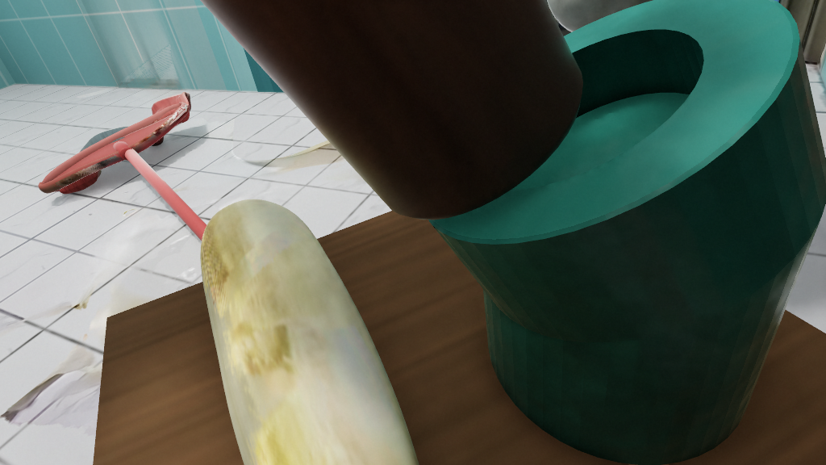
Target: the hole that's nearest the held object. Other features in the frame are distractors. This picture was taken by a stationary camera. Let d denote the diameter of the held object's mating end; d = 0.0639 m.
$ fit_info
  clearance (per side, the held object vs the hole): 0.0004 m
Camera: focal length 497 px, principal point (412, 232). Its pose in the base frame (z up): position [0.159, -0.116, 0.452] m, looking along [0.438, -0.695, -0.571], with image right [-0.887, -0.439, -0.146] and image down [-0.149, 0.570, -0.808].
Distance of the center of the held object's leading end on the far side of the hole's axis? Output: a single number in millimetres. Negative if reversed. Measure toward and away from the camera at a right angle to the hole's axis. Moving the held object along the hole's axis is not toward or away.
2.2
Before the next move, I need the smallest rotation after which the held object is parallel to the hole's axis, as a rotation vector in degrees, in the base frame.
[3, 1, -1]
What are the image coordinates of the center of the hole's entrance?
(570, 105)
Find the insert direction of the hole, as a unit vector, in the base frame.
[-0.39, -0.20, -0.90]
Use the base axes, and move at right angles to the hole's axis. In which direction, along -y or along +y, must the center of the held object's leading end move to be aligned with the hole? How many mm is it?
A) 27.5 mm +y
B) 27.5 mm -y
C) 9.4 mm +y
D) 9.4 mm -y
D
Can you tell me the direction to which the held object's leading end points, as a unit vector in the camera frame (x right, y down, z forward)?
[0.57, 0.63, 0.52]
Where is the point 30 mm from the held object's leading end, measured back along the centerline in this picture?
(418, 53)
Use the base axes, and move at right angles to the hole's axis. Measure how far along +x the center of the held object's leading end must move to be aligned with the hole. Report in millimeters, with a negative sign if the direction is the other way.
-21.4
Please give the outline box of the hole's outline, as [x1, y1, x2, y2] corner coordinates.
[467, 29, 703, 188]
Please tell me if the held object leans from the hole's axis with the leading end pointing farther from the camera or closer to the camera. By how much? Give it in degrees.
Farther, 3.3 deg
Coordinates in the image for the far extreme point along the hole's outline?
(540, 70)
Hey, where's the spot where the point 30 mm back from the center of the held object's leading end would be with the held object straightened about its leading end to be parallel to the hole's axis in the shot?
(420, 50)
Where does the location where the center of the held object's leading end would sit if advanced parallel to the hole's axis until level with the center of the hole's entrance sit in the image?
(486, 152)
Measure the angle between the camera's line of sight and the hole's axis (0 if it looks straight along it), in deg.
63.0 deg
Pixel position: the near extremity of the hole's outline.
(614, 157)
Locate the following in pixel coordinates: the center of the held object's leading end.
(478, 139)
